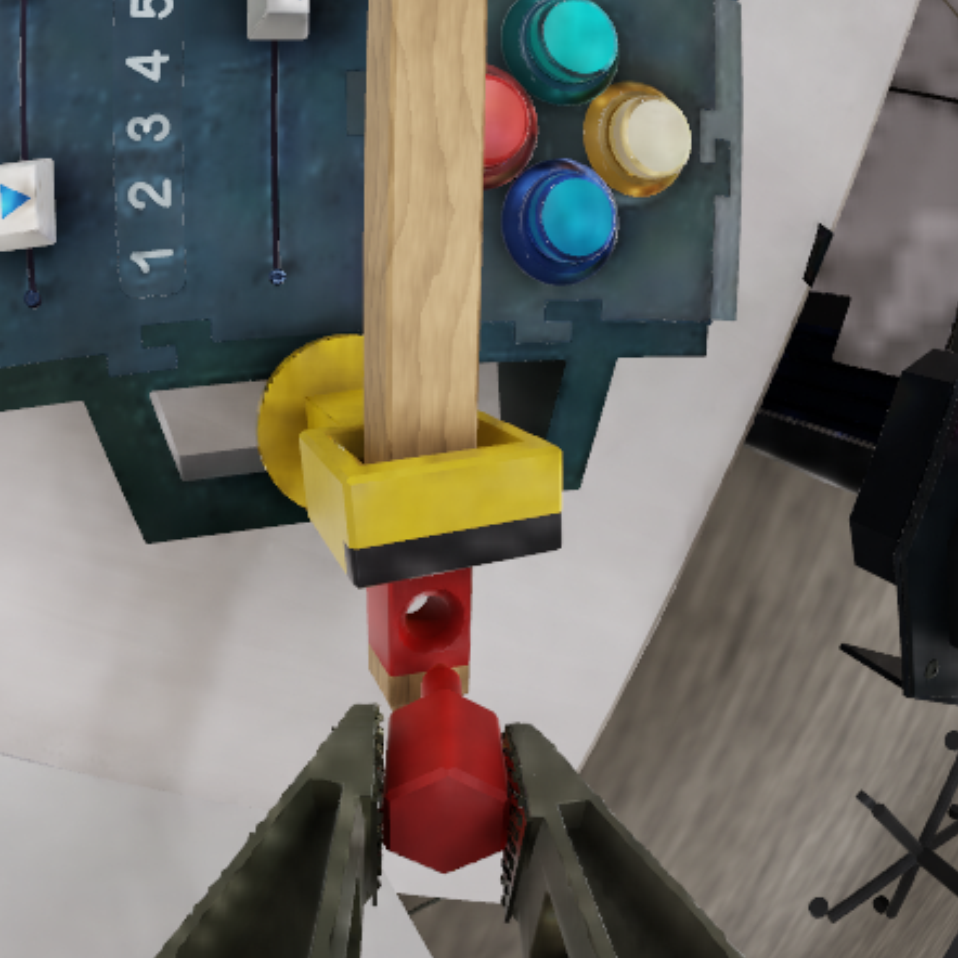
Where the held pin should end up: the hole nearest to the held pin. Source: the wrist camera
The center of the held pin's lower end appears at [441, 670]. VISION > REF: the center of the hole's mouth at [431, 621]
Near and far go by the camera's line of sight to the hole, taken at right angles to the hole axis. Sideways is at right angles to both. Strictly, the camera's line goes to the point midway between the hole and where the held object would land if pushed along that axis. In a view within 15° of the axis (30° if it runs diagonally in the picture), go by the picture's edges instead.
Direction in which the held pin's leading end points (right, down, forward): [-0.03, -0.38, 0.92]
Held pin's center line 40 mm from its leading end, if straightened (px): [537, 797]
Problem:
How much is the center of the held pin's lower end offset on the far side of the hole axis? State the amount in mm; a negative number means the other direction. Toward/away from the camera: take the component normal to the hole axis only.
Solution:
+7.2
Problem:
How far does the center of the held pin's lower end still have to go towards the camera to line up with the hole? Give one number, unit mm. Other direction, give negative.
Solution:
+7.2
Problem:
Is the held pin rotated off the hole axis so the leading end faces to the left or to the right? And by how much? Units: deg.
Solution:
Right, 16 degrees
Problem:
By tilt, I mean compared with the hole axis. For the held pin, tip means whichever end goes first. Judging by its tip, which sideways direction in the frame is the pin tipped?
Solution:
Right
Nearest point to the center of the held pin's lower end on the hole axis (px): [438, 629]
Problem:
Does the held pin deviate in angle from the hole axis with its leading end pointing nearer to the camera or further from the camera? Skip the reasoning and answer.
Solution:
Further
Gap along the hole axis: 3.4 mm
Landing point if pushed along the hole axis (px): [434, 661]
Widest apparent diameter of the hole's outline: 64 px
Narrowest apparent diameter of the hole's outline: 54 px
